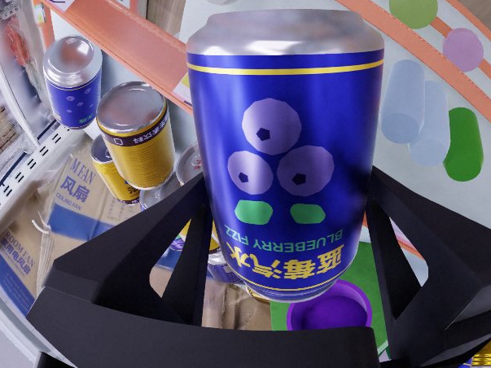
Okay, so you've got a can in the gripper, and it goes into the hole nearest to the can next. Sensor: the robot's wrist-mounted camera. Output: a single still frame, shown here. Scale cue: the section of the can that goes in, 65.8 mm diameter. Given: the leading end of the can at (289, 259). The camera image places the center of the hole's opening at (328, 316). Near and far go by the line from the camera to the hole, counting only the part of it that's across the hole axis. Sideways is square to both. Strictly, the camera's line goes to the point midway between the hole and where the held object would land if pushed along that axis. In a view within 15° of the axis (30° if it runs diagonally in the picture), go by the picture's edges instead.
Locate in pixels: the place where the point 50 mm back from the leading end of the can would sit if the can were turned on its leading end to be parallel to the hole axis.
(254, 201)
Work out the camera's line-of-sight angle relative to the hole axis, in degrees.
18°
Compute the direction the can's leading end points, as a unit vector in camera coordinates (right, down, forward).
[0.01, 0.91, 0.41]
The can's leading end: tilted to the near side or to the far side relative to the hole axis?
near side
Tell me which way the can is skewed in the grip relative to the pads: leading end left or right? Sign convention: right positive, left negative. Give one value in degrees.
-1
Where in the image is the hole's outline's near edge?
(349, 345)
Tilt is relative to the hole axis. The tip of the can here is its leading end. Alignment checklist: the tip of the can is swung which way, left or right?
left
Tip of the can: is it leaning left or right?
Left.
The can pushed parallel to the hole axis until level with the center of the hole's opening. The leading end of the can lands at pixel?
(327, 317)
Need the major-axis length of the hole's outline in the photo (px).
77 px
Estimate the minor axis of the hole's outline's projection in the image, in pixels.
68 px
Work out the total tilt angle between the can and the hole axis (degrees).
19°
